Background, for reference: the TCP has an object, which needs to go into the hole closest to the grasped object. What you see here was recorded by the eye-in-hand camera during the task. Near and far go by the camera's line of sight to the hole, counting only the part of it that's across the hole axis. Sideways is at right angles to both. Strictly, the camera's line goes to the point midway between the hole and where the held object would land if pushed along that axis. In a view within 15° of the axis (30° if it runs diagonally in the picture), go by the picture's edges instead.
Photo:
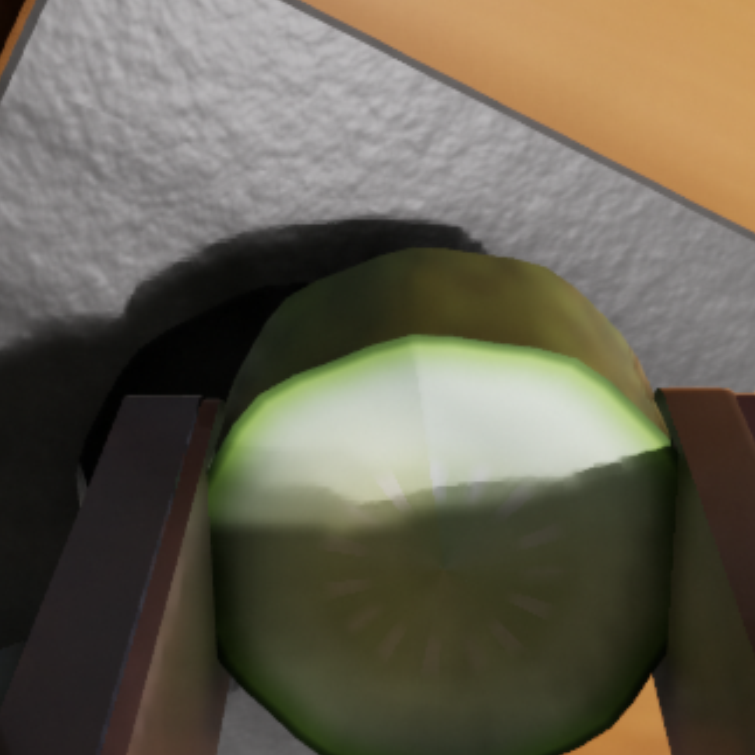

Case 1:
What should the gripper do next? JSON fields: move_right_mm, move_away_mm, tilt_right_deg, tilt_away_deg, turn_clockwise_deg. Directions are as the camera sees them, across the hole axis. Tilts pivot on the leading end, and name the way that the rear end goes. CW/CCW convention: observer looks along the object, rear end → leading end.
{"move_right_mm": -12.2, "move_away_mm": 3.1, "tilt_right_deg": 15, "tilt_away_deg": 7, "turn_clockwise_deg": 0}
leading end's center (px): [438, 444]
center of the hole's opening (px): [301, 482]
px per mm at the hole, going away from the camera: 9.4
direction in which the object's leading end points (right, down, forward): [0.01, -0.28, 0.96]
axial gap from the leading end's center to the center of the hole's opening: 12 mm
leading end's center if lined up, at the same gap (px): [329, 545]
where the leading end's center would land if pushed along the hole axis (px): [400, 391]
